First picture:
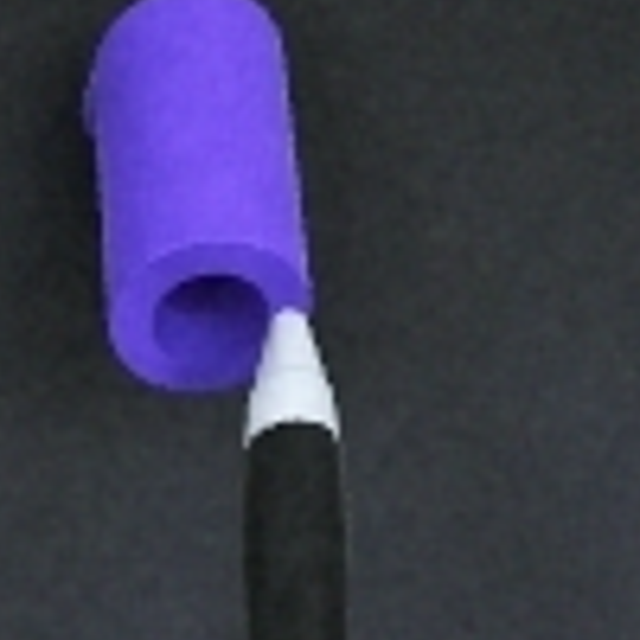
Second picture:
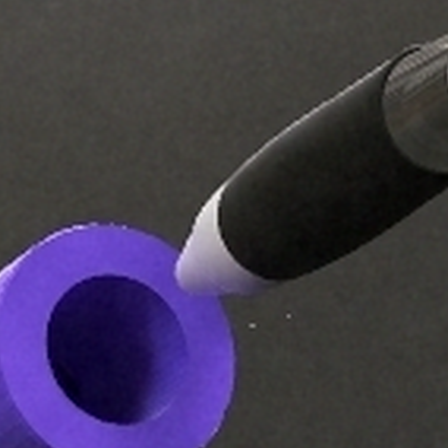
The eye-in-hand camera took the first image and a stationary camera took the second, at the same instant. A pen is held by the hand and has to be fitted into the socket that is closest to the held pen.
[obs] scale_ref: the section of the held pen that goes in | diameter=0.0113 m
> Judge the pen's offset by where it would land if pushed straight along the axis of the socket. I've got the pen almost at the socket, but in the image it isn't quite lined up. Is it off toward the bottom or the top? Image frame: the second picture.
top
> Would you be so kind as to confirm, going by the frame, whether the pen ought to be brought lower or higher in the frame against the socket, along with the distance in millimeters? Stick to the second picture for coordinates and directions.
Lower, 6.7 mm
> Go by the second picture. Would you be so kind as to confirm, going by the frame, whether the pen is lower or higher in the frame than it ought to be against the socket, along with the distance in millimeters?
Higher, 6.7 mm
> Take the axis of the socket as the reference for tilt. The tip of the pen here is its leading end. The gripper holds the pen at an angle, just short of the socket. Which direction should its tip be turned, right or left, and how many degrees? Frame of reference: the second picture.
Left, 2.6 degrees
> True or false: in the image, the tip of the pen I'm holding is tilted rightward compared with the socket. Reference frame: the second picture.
True
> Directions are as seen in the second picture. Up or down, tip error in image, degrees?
Up 2.1°
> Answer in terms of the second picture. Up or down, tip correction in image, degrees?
Down 2.1°
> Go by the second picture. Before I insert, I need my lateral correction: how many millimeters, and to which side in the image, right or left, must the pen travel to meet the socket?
6.1 mm, left
